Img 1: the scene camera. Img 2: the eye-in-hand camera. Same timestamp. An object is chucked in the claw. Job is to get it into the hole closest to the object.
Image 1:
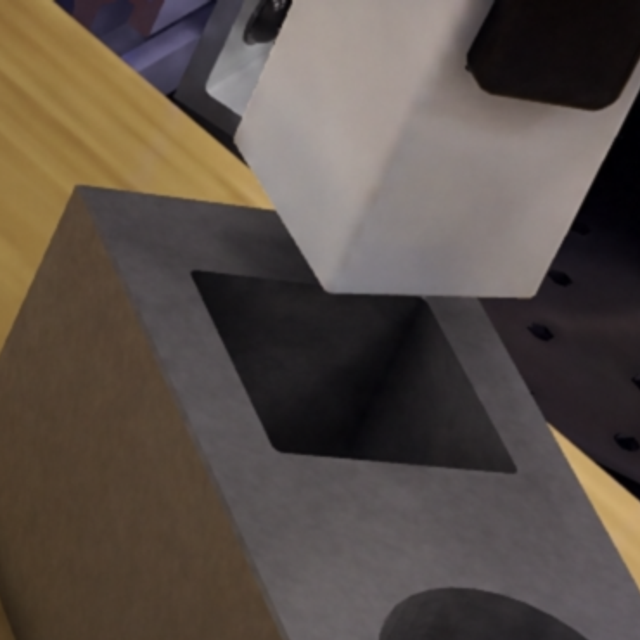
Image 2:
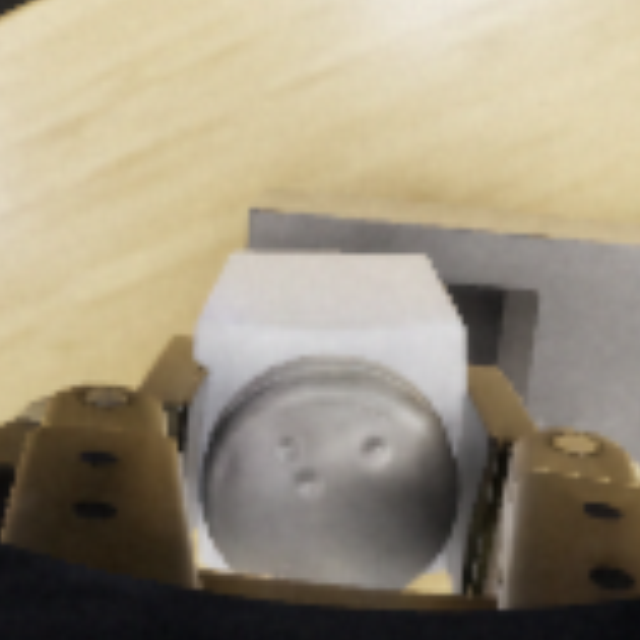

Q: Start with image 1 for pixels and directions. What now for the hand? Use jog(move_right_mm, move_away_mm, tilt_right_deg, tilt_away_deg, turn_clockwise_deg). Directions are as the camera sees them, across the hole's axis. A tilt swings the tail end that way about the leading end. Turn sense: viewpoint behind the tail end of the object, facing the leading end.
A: jog(6.0, -20.1, 2, 2, 5)
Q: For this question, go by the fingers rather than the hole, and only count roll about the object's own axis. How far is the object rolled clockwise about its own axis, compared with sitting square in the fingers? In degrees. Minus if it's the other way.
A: -6
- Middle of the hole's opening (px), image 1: (353, 371)
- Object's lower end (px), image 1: (382, 219)
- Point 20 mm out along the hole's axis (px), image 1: (412, 258)
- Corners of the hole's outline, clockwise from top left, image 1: (187, 269), (424, 297), (520, 474), (274, 452)
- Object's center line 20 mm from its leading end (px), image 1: (435, 105)
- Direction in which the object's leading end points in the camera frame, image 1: [-0.37, 0.75, 0.56]
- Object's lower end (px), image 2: (327, 350)
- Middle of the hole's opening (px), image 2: (429, 382)
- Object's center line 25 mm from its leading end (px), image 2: (327, 393)
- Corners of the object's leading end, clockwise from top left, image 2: (229, 250), (428, 253), (421, 444), (230, 442)
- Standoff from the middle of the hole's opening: 11.7 mm
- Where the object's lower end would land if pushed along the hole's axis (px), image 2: (327, 336)
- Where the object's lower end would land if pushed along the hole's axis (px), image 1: (349, 284)
